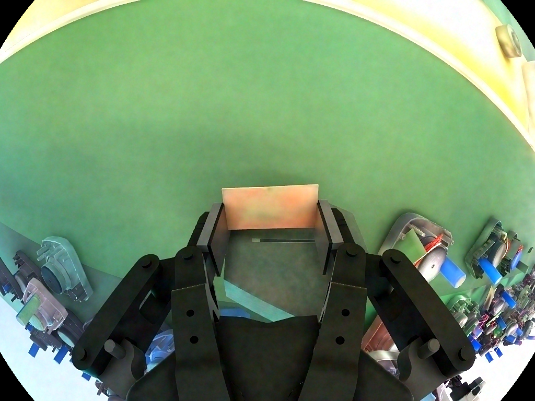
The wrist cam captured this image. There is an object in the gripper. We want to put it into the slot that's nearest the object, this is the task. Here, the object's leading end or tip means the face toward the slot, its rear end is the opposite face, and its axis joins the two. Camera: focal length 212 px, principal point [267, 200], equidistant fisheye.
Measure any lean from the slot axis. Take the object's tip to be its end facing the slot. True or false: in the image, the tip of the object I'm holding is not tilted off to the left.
True

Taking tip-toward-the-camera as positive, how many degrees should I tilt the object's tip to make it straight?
-15 degrees

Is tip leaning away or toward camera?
toward

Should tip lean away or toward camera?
away

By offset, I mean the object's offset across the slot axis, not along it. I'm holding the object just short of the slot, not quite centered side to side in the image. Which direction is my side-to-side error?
Leftward.

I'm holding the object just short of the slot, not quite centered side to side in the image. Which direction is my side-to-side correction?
Rightward.

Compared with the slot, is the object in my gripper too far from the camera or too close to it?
It's too close to the camera.

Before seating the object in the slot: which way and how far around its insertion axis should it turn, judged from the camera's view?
counterclockwise 6°

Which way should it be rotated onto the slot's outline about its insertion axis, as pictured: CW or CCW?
CCW

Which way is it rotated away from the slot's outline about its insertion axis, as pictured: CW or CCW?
CW
